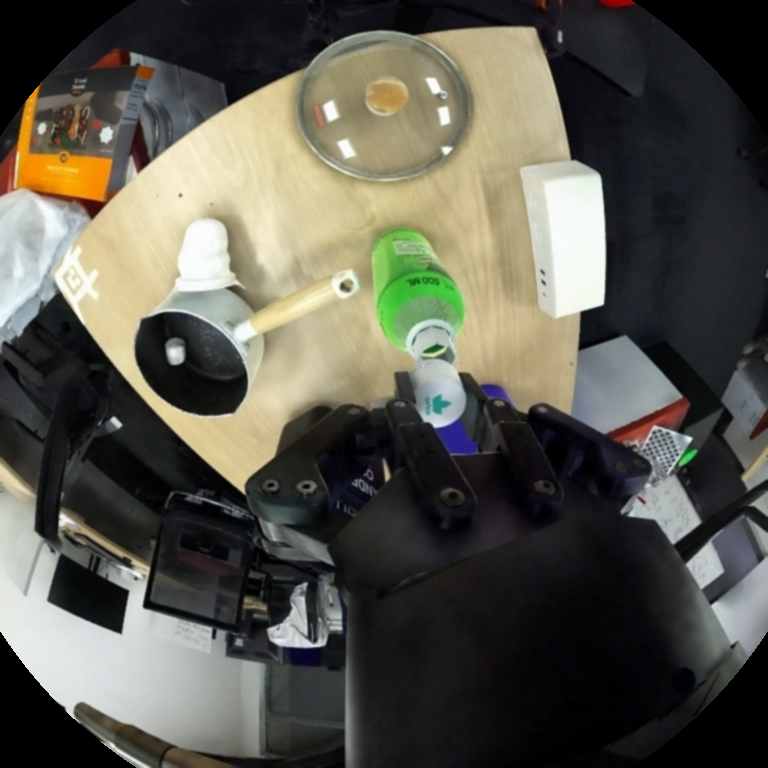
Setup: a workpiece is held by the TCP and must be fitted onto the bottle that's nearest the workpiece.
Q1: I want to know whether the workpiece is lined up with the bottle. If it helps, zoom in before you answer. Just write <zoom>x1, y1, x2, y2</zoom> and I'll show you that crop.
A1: <zoom>360, 320, 470, 430</zoom>
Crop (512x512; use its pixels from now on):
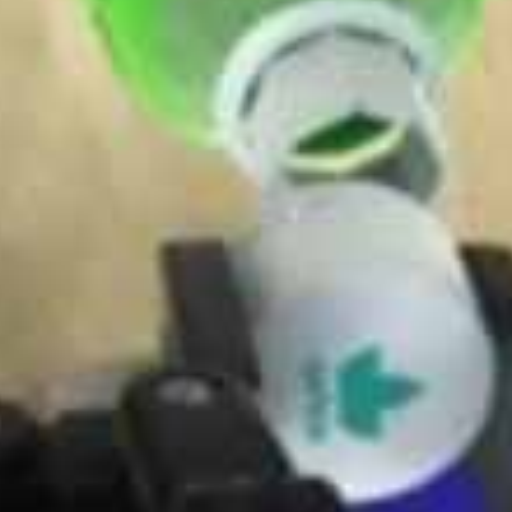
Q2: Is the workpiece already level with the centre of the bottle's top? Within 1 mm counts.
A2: No
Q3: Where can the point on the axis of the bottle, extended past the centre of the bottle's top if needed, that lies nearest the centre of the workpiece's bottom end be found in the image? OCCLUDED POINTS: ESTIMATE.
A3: (386,274)
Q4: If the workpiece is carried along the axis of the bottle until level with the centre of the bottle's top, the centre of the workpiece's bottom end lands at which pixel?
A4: (311,202)
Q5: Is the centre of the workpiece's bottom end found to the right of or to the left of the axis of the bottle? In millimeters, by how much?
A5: Left, 6.4 mm
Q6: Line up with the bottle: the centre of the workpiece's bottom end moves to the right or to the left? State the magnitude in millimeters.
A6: Right, 6.4 mm
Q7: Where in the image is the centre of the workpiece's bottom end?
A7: (335,293)
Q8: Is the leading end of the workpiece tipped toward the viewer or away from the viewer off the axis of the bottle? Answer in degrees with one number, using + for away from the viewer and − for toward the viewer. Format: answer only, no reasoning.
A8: 9.5
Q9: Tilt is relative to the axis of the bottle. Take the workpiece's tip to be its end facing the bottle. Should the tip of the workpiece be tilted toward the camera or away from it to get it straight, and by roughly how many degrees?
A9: Toward the camera, 9.5°
